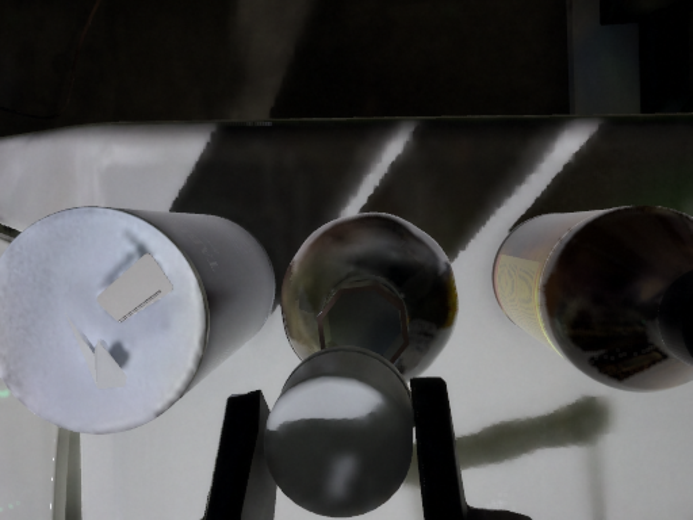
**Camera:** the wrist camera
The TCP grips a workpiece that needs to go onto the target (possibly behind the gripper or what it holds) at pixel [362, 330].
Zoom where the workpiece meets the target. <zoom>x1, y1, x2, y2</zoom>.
<zoom>230, 240, 510, 520</zoom>
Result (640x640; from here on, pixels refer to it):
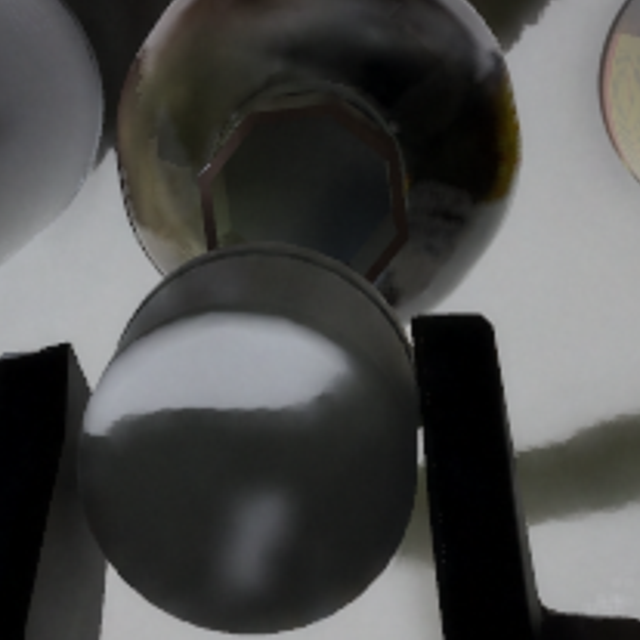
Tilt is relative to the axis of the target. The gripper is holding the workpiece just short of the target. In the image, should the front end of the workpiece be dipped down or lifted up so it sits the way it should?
down
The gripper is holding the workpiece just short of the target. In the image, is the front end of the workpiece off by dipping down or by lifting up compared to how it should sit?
up
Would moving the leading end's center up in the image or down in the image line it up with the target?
Up
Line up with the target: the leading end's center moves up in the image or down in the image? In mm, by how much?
14.3 mm up
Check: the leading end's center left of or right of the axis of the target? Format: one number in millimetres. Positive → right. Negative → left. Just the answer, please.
-2.8
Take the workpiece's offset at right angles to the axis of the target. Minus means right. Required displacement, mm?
-2.8 mm
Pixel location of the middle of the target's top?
(302, 208)
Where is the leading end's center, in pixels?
(265, 392)
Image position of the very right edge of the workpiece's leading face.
(421, 396)
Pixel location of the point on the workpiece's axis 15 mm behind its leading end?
(252, 452)
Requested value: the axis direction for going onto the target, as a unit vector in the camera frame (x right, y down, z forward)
[0.06, -0.05, 1.00]
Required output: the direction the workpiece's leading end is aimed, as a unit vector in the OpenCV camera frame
[0.08, -0.10, 0.99]
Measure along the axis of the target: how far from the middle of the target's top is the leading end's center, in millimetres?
Hard to tell from nearly end-on: about 17 to 33 mm. A side view would help.
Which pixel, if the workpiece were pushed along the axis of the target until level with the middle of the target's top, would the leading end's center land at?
(279, 327)
